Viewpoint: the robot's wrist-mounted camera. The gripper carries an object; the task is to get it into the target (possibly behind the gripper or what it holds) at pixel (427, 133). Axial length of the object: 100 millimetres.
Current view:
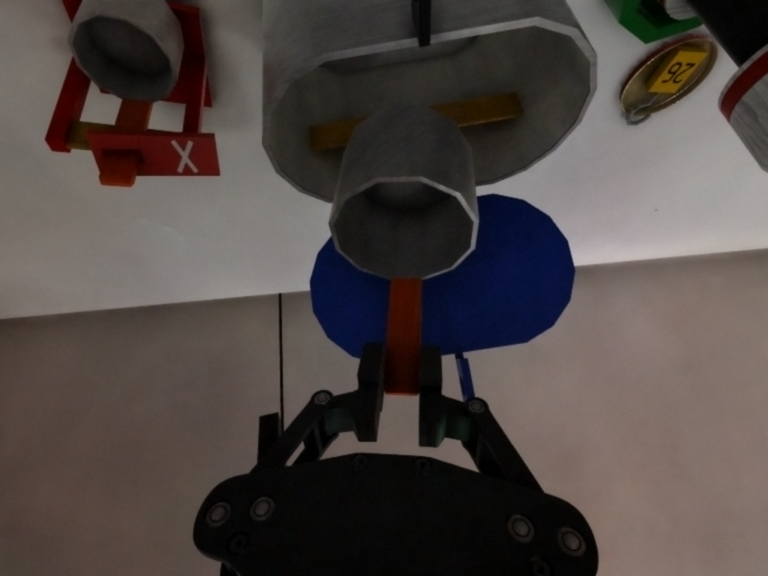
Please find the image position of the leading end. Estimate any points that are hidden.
[406, 165]
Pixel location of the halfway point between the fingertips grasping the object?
[402, 364]
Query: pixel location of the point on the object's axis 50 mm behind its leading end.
[402, 244]
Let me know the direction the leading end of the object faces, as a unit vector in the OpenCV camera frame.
[0.07, -0.81, 0.58]
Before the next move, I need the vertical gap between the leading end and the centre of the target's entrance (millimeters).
10 mm
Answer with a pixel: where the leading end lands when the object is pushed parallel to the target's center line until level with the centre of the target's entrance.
[403, 148]
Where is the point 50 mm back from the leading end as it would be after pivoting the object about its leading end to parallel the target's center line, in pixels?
[425, 257]
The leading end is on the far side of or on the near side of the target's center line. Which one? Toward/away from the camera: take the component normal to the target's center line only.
far side
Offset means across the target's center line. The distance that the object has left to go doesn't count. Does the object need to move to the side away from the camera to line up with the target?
No
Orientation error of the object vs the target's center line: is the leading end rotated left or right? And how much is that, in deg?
right, 8.4 deg
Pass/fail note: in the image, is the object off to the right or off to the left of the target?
Off to the left
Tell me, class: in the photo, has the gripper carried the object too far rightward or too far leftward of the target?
It has carried it too far leftward.
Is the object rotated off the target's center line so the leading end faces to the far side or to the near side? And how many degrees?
far side, 13.2 deg
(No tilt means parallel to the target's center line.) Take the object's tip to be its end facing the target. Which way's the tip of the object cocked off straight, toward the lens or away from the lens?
Away
